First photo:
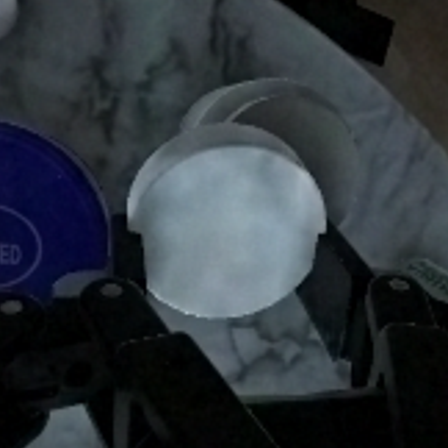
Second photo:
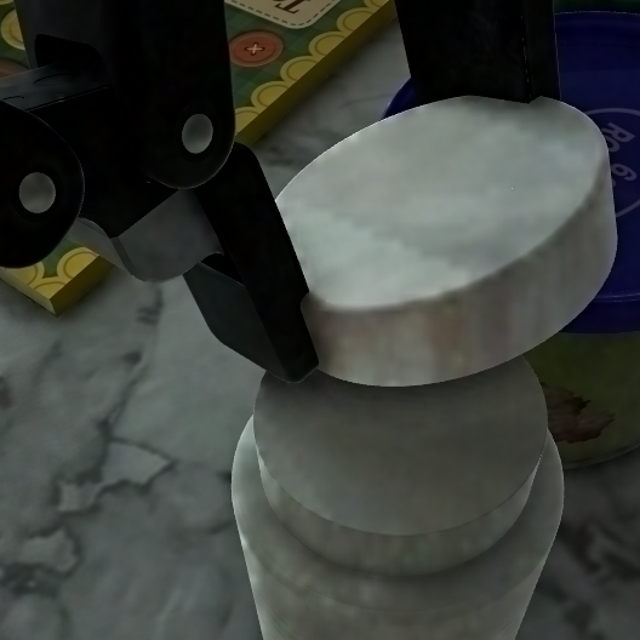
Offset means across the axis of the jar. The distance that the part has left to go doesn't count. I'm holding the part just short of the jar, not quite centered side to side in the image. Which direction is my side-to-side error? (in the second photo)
Rightward.

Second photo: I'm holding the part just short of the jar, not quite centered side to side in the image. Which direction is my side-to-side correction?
Leftward.

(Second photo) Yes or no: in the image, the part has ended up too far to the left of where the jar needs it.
No

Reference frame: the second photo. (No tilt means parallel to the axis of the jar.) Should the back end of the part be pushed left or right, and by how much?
Right, 16°

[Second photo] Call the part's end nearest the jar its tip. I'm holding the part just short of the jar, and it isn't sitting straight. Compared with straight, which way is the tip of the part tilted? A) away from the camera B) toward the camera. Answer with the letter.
B

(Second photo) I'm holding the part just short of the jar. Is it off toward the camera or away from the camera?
It's off away from the camera.
